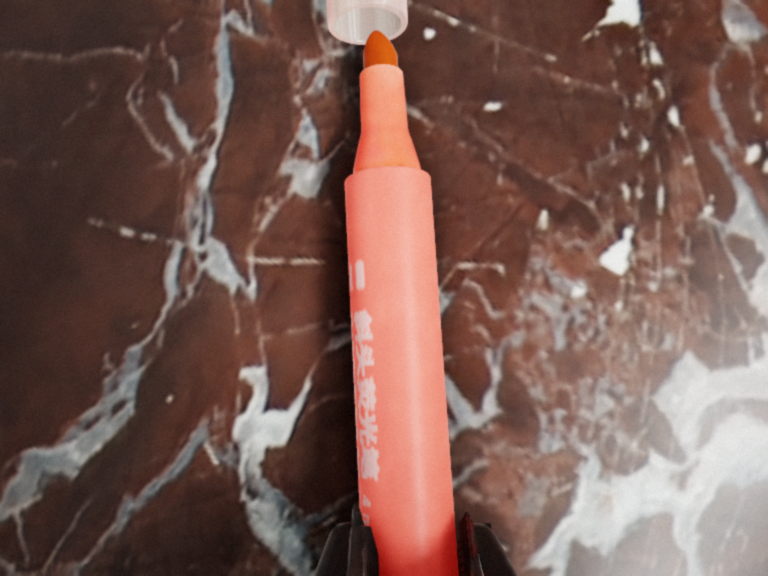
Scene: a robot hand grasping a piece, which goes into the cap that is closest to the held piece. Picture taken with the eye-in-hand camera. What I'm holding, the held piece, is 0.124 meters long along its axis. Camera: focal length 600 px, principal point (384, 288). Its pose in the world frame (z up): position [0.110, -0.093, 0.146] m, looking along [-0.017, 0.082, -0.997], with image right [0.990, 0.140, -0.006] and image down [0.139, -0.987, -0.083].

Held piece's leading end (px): (379, 37)
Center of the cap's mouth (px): (367, 25)
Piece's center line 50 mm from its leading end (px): (395, 318)
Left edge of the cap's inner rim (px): (335, 27)
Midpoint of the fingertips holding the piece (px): (409, 549)
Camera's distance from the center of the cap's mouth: 11.7 cm
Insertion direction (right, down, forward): [-0.06, -0.99, 0.08]
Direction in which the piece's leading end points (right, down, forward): [-0.06, -0.99, 0.13]
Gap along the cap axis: 2.4 mm
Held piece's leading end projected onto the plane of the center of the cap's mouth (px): (378, 24)
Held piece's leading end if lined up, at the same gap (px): (368, 38)
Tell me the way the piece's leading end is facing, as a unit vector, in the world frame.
[-0.19, 0.98, -0.05]
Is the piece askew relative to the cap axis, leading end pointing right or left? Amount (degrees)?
0 deg
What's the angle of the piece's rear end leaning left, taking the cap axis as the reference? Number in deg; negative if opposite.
0
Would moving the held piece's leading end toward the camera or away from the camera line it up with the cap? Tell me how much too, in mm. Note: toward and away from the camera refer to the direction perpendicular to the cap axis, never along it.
Away, 0.2 mm
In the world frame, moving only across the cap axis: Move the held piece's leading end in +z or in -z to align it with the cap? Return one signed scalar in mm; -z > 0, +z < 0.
0.2
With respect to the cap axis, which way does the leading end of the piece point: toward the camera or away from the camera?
Away
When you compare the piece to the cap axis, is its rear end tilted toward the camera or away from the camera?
Toward
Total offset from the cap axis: 1.9 mm
